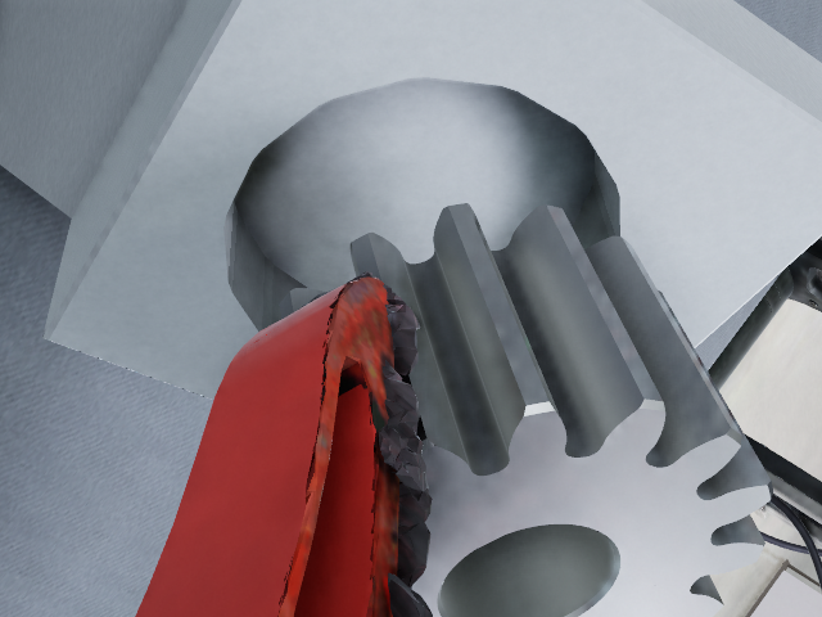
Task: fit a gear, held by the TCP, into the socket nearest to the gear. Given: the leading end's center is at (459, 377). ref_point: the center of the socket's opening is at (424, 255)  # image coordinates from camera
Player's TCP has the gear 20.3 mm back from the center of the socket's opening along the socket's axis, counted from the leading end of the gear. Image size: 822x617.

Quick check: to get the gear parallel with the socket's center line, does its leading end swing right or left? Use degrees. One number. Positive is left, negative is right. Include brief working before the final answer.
Leading end at (459, 377)
20 mm back along its center line: (513, 536)
If it were straight, that would be at (483, 544)
The difference has a component of 30.3 px right
At about 11.6 px/mm, that's 30.3 / 11.6 = 2.6 mm
Its rear end leans asin(2.6 / 20) = 7° that way, so its leading end points left
Answer: -7

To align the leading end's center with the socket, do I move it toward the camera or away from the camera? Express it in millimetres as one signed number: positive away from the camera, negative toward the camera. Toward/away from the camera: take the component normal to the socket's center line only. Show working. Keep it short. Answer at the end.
Leading end at (459, 377), socket at (424, 255)
Gap along the axis ≈ 20.3 mm
Pushed straight in, it lands at (441, 248)
Its miss has a component of 5.3 px toward the camera
Scale that way ≈ 6.85 px/mm
Offset = 5.3 / 6.85 = 0.8 mm
Answer: 0.8

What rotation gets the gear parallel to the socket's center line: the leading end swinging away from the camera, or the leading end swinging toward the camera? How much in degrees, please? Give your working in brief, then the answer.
Leading end at (459, 377)
20 mm back along its center line: (513, 536)
If it were straight, that would be at (483, 544)
The difference has a component of 2.5 px toward the camera
At about 6.68 px/mm, that's 2.5 / 6.68 = 0.4 mm
Its rear end leans asin(0.4 / 20) = 1° that way, so its leading end points away from the camera
Answer: 1° toward

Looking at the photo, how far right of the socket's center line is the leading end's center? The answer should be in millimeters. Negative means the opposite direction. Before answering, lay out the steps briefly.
Leading end at (459, 377), socket at (424, 255)
Gap along the axis ≈ 20.3 mm
Pushed straight in, it lands at (441, 248)
Its miss has a component of 17.5 px right
Scale that way ≈ 8.84 px/mm
Offset = 17.5 / 8.84 = 2.0 mm
Answer: 2.0

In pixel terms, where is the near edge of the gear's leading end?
(437, 204)

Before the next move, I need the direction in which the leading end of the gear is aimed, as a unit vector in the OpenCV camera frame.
[-0.20, -0.68, 0.71]
